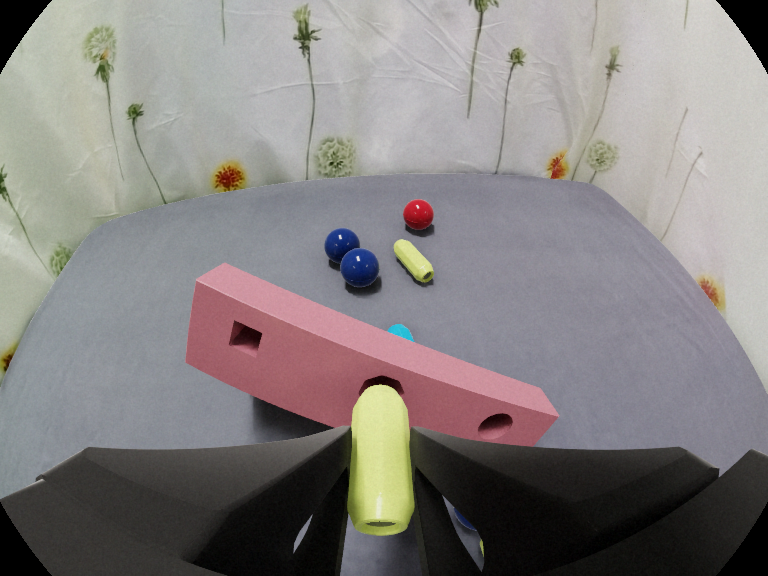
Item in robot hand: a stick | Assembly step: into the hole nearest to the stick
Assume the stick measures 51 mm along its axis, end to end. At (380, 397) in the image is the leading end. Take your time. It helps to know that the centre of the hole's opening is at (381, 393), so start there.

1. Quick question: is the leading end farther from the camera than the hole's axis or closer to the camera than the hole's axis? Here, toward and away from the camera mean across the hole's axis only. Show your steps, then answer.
Leading end at (380, 397), hole at (381, 393)
Gap along the axis ≈ 15.8 mm
Pushed straight in, it lands at (380, 373)
Its miss has a component of 20.3 px closer to the camera
Scale that way ≈ 1.85 px/mm
Offset = 20.3 / 1.85 = 11.0 mm
Answer: Closer

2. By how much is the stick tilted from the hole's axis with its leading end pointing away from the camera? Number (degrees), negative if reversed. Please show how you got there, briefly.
Leading end at (380, 397)
50 mm back along its center line: (380, 523)
If it were straight, that would be at (380, 517)
The difference has a component of 6.6 px farther from the camera
At about 1.61 px/mm, that's 6.6 / 1.61 = 4.1 mm
Its rear end leans asin(4.1 / 50) = 5° that way, so its leading end points closer to the camera
Answer: -5
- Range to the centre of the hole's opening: 13.4 cm
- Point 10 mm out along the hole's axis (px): (381, 408)
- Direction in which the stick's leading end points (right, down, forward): [-0.01, -0.40, 0.91]
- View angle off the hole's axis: 39 degrees
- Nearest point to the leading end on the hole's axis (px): (381, 418)
